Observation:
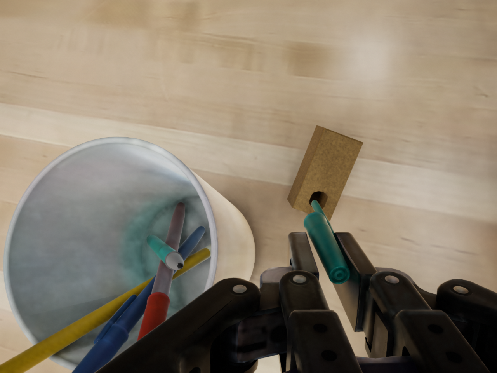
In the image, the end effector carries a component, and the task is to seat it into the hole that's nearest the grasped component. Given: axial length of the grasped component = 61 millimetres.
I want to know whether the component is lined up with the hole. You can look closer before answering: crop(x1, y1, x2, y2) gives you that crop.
crop(260, 150, 360, 250)
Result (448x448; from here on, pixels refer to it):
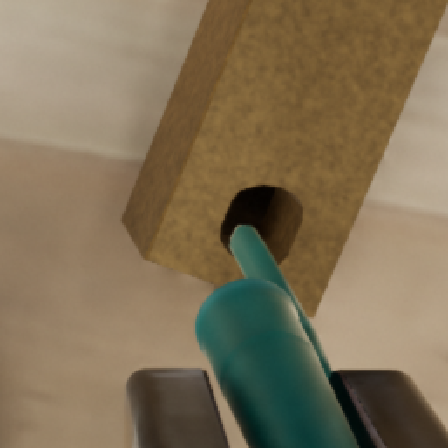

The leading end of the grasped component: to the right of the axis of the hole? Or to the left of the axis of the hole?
left

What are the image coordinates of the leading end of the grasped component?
[240, 234]

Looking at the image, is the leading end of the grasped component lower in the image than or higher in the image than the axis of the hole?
higher

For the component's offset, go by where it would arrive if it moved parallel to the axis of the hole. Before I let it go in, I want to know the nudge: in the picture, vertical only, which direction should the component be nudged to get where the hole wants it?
Down

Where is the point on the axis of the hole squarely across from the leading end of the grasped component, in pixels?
[286, 255]

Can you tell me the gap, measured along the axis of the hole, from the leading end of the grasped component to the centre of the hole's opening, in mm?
13 mm

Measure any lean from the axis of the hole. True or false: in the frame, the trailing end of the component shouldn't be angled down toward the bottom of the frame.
True

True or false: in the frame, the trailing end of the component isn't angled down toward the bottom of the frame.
False

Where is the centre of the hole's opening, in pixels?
[260, 225]

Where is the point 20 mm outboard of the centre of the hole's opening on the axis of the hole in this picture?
[302, 273]

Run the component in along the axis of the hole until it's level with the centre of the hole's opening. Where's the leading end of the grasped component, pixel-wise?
[217, 206]
